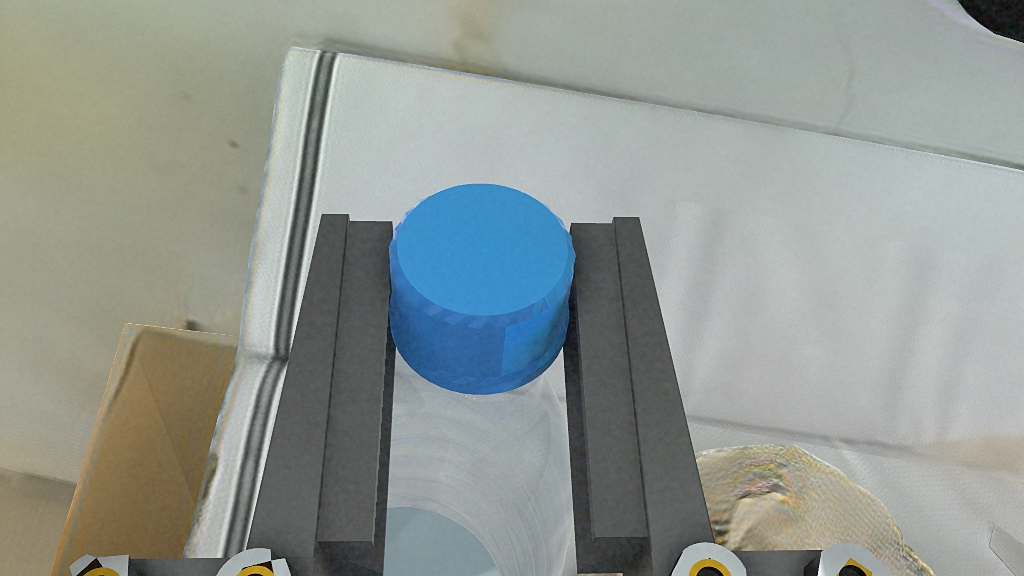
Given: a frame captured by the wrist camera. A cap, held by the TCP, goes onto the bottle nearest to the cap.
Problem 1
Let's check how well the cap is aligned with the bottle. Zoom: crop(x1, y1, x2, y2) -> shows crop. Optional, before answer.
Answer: crop(320, 190, 610, 480)
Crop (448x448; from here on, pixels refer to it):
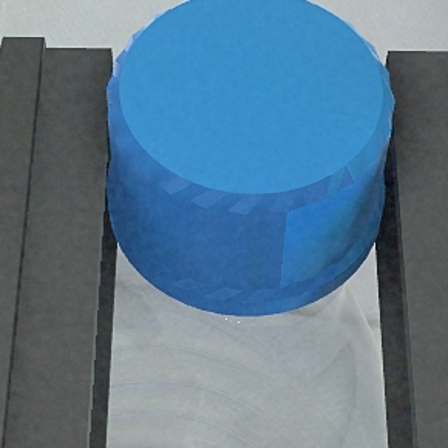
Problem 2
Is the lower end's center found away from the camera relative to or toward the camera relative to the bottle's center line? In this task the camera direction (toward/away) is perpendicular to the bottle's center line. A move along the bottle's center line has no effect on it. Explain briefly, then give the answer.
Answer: Lower end at [246, 196], bottle at [253, 228]
Gap along the axis ≈ 4.3 mm
Pushed straight on, it lands at [240, 216]
Its miss has a component of 8.2 px away from the camera
Scale that way ≈ 6.84 px/mm
Offset = 8.2 / 6.84 = 1.2 mm
So: away
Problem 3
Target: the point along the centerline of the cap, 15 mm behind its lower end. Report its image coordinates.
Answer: [250, 119]
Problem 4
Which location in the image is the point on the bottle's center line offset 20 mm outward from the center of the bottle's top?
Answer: [282, 131]
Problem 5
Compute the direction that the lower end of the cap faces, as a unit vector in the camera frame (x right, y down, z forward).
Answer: [-0.06, 0.59, 0.80]
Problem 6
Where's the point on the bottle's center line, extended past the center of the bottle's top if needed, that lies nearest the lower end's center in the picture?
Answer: [259, 209]
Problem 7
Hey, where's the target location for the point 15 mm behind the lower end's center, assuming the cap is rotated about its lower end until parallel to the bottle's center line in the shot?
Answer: [266, 122]
